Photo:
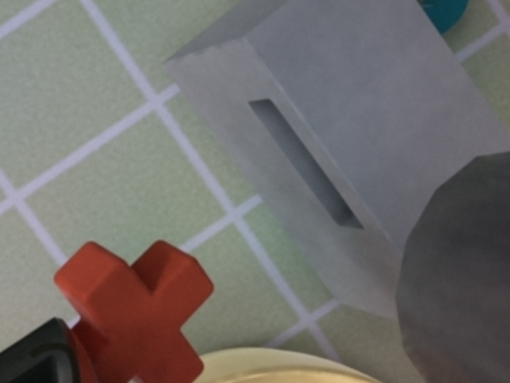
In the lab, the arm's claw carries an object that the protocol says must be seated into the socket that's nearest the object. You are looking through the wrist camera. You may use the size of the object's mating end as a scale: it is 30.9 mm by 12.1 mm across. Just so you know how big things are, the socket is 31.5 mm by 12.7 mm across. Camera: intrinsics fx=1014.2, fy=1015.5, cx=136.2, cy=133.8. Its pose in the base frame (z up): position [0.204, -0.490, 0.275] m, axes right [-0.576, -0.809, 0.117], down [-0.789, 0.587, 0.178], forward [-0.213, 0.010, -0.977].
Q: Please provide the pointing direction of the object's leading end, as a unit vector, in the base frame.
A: [0.08, -0.95, -0.30]
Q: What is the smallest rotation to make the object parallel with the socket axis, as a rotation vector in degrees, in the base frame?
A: [-5, 1, -4]
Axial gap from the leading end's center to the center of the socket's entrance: 29.7 mm
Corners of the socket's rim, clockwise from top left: [246, 101], [270, 98], [366, 229], [337, 225]
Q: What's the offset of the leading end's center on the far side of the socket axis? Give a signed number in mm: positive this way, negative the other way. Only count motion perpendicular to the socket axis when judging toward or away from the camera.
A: 0.5
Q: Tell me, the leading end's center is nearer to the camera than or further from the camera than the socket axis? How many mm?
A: Further, 0.5 mm
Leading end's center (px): [188, 261]
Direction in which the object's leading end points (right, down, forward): [0.69, -0.67, 0.26]
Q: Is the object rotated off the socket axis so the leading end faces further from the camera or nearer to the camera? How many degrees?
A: Further, 3°
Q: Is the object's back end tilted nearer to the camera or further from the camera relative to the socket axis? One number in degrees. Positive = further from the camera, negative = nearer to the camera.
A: -3
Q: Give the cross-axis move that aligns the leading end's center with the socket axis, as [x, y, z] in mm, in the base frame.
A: [-0.1, -0.1, 0.5]
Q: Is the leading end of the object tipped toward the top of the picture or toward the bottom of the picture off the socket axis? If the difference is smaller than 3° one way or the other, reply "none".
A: Up
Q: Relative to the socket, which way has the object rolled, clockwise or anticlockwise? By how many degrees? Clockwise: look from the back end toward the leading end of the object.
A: Clockwise, 22°
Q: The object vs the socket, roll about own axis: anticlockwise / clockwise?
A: Clockwise
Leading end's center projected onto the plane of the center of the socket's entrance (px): [303, 164]
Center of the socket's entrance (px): [305, 164]
